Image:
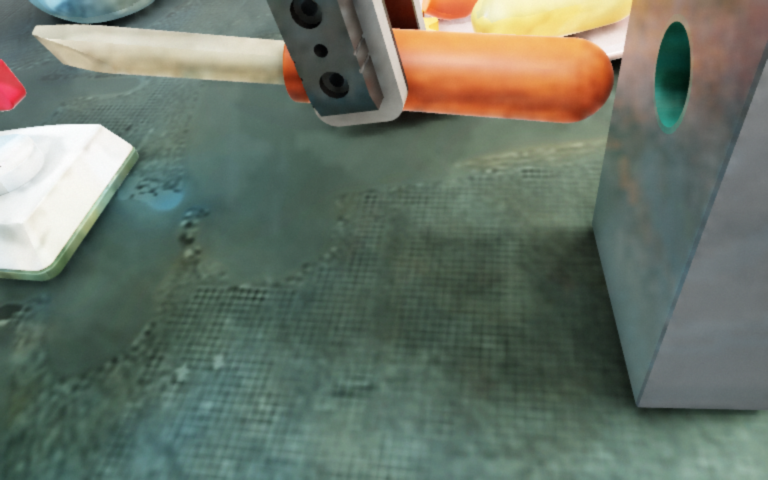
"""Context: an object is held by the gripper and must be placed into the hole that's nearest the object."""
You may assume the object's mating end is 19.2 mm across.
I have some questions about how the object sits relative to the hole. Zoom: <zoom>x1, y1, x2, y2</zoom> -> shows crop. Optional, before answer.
<zoom>298, 0, 768, 470</zoom>
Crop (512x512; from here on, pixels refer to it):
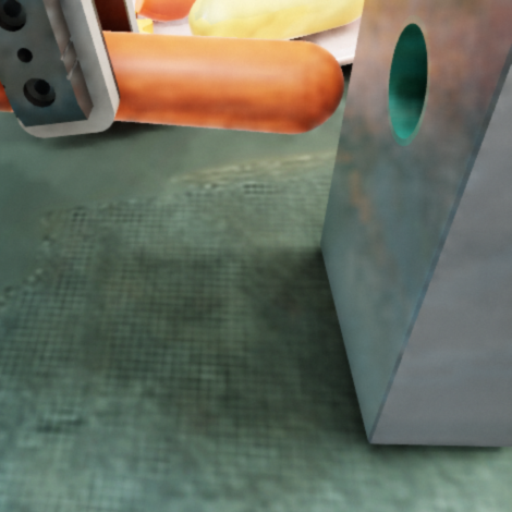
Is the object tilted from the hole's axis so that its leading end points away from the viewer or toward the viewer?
toward
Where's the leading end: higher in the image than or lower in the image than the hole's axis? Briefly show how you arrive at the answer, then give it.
Leading end at x=343, y=91, hole at x=406, y=82
Gap along the axis ≈ 11.9 mm
Pushed straight in, it lands at x=404, y=88
Its miss has a component of 5.6 px toward the bottom of the picture
Scale that way ≈ 5.07 px/mm
Offset = 5.6 / 5.07 = 1.1 mm
Final answer: lower
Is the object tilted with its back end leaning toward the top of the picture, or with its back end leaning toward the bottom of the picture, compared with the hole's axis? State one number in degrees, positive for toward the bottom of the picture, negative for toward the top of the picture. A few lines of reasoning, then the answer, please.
Leading end at x=343, y=91
30 mm back along its center line: x=199, y=82
If it were straight, that would be at x=198, y=100
The difference has a component of 18.3 px toward the top of the picture
At about 4.75 px/mm, that's 18.3 / 4.75 = 3.9 mm
Its back end leans asin(3.9 / 30) = 7° that way, so its leading end points toward the bottom of the picture
Final answer: -7
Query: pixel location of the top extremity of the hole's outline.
x=410, y=23
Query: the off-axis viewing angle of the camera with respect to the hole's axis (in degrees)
72°
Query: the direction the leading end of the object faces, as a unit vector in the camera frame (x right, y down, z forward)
[0.97, 0.13, -0.20]
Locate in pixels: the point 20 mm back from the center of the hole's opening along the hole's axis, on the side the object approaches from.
x=304, y=88
